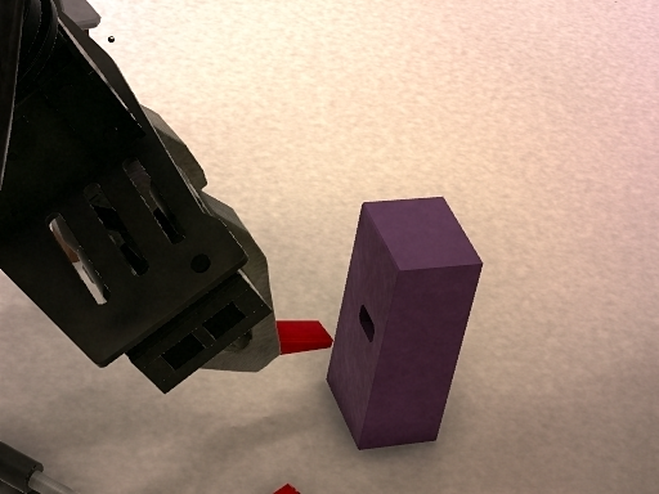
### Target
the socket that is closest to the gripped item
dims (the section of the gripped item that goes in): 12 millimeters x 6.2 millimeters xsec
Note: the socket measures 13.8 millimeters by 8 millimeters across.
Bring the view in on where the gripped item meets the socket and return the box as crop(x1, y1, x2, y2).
crop(240, 240, 410, 410)
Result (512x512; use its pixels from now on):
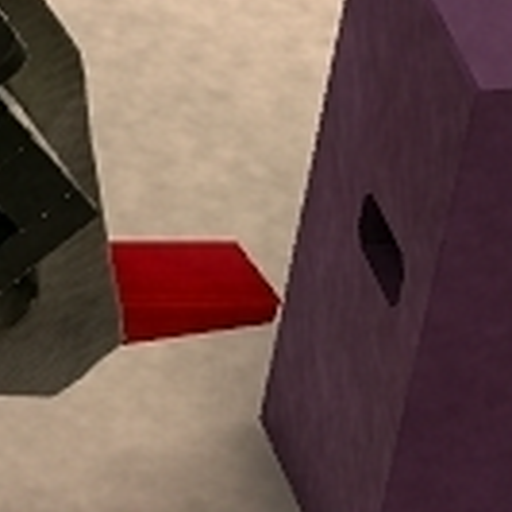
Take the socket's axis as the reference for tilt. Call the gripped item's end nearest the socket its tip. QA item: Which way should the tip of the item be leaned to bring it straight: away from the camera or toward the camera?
The tip should be leaned 15.6° toward the camera.
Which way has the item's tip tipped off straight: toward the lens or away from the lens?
Away from the lens, by 15.6°.
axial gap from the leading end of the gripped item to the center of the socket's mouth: 12 mm
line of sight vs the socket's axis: 69.4°
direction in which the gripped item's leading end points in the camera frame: [0.82, -0.03, 0.58]
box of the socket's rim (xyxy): [358, 192, 404, 307]
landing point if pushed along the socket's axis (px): [361, 272]
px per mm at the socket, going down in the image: 8.9
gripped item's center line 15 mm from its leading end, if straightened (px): [134, 294]
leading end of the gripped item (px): [259, 282]
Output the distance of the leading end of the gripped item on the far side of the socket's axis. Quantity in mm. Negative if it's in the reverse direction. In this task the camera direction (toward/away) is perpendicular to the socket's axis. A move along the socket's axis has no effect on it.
7
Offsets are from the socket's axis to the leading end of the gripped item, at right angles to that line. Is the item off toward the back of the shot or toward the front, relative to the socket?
Toward the back
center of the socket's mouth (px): [381, 250]
